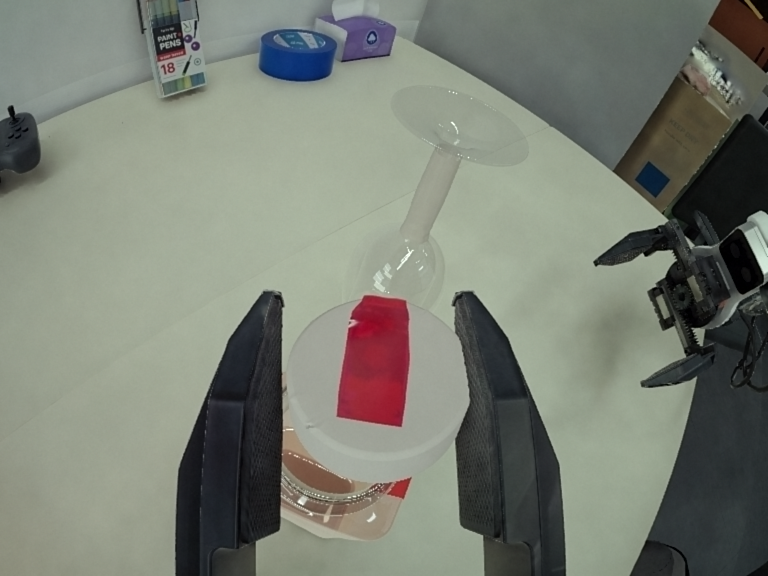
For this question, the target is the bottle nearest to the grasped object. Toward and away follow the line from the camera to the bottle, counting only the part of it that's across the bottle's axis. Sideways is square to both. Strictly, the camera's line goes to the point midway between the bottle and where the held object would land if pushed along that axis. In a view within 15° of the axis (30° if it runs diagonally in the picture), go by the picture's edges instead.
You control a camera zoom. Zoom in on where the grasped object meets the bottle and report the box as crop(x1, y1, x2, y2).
crop(220, 206, 590, 576)
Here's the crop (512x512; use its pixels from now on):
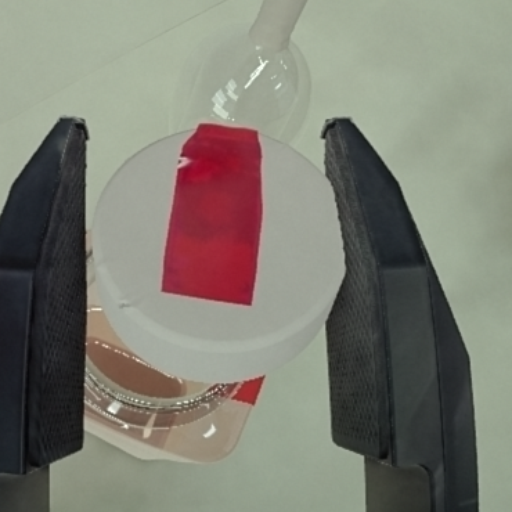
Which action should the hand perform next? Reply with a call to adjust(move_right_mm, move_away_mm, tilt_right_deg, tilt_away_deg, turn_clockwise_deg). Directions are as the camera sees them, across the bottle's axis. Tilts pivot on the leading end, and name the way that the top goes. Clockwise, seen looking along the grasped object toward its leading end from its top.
adjust(-4.1, -8.1, 11, 0, 0)
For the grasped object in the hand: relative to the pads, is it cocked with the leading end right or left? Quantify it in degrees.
1 deg left
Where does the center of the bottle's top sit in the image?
[164, 309]
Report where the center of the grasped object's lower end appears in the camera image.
[217, 266]
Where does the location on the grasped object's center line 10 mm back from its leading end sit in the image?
[220, 238]
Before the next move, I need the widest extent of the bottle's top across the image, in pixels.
200
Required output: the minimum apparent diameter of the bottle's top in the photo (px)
184
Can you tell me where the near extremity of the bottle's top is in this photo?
[112, 393]
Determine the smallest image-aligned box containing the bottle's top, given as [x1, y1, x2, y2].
[63, 218, 260, 407]
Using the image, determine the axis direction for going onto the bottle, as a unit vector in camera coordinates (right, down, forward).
[-0.24, 0.58, 0.78]
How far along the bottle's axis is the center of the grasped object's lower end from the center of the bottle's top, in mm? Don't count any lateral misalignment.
9.8 mm
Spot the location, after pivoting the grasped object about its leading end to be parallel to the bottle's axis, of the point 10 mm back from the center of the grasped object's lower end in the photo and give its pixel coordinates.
[232, 243]
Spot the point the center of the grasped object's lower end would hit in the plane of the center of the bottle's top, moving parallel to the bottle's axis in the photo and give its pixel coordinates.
[205, 284]
